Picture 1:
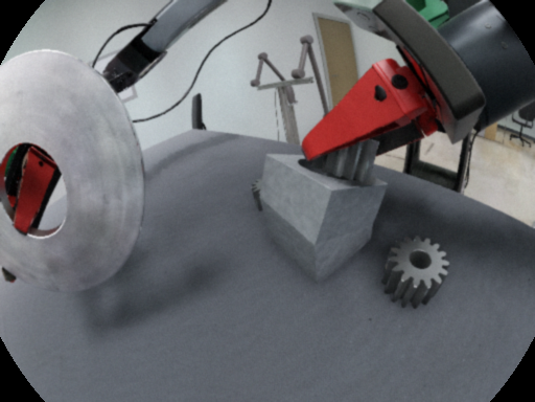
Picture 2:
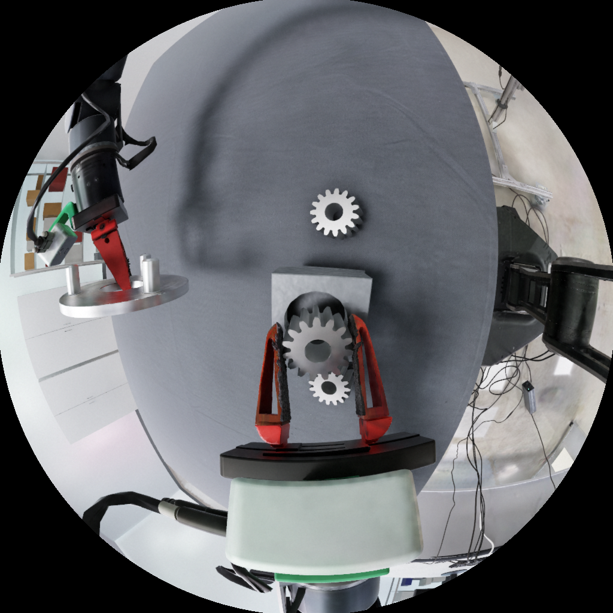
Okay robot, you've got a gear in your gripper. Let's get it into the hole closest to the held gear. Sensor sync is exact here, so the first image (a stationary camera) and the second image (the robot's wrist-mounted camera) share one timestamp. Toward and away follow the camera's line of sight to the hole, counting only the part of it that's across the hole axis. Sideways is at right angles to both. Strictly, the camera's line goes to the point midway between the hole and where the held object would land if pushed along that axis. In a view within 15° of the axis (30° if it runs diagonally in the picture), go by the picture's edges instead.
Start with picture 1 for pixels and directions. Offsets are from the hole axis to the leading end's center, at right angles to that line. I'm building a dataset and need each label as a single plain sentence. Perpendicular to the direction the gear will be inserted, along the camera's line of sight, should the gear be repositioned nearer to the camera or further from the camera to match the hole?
It should be repositioned further from the camera.
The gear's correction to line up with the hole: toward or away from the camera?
Away
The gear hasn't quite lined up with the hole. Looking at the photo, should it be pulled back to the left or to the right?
It should be pulled back to the left.
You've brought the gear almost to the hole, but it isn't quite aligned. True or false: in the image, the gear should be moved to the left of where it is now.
True
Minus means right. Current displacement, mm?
-7.0 mm
